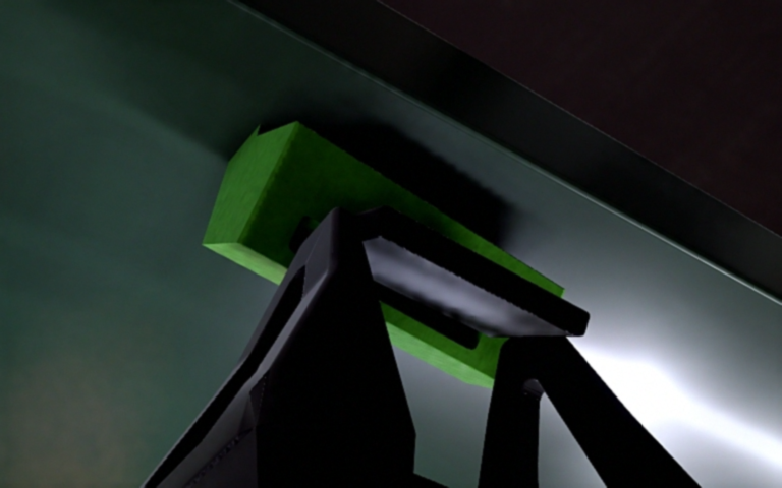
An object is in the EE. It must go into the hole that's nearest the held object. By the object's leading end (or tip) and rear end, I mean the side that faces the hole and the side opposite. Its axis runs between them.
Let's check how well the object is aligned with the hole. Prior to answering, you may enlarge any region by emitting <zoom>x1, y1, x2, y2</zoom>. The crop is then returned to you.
<zoom>260, 98, 650, 488</zoom>
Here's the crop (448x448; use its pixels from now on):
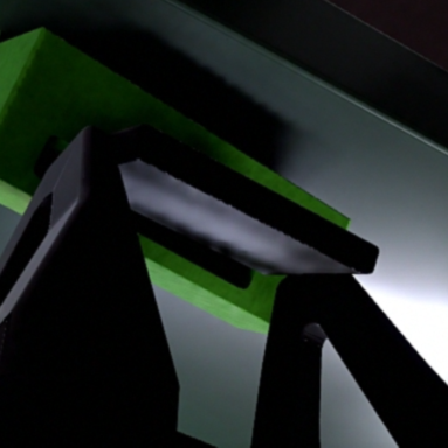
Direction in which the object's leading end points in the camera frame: [-0.46, 0.10, 0.88]
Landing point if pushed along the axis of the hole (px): [163, 214]
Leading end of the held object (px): [170, 214]

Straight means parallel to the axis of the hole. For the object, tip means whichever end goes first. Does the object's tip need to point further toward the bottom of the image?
No

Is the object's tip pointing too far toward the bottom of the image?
Yes

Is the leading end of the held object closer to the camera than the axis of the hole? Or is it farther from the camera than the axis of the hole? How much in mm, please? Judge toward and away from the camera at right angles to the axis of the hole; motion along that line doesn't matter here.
Farther, 2 mm

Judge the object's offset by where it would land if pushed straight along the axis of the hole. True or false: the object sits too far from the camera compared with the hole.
True
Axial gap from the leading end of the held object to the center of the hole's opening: 3 mm

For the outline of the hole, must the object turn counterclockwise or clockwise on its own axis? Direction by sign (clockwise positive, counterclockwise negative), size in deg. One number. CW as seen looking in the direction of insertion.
+2

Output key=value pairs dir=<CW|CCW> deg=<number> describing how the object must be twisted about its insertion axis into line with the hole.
dir=CW deg=2
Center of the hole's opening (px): [153, 216]
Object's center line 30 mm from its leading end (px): [254, 204]

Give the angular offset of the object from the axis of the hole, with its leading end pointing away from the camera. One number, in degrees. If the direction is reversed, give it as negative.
+1
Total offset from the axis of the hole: 2 mm
